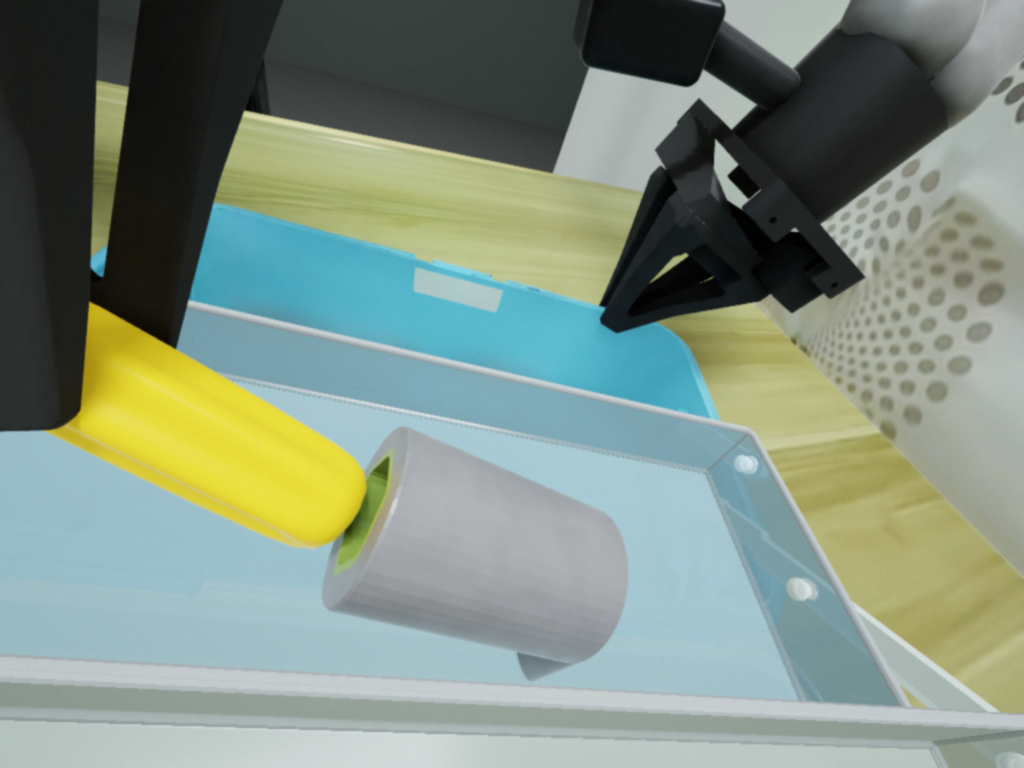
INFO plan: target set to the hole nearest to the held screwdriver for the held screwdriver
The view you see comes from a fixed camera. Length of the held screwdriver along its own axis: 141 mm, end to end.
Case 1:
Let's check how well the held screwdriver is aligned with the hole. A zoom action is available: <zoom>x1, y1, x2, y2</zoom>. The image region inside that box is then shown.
<zoom>0, 258, 510, 768</zoom>
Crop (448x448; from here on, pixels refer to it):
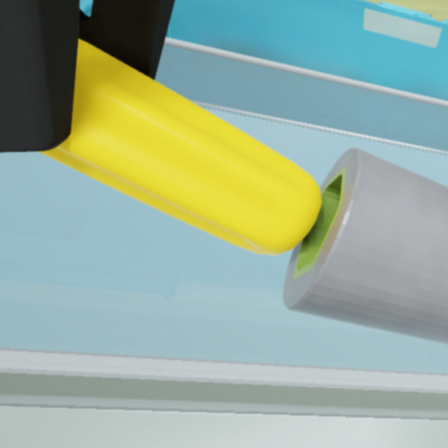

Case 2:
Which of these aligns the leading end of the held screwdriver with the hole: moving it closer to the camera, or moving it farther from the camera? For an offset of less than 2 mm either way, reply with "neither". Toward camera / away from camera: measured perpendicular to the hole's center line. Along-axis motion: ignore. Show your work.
Leading end at (309, 225), hole at (320, 220)
Gap along the axis ≈ 0.8 mm
Pushed straight in, it lands at (312, 226)
Its miss has a component of 4.5 px farther from the camera
Scale that way ≈ 1.05 px/mm
Offset = 4.5 / 1.05 = 4.3 mm
=> Closer

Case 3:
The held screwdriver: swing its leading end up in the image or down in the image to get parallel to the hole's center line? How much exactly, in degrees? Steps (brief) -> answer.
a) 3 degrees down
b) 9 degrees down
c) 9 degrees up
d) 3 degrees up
Leading end at (309, 225)
30 mm back along its center line: (163, 148)
If it were straight, that would be at (145, 173)
The difference has a component of 30.2 px up in the image
At about 6.2 px/mm, that's 30.2 / 6.2 = 4.9 mm
Its tail end leans asin(4.9 / 30) = 9° that way, so its leading end points down in the image
=> c
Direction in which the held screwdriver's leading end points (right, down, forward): [0.74, 0.58, 0.35]
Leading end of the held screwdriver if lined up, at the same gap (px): (316, 219)
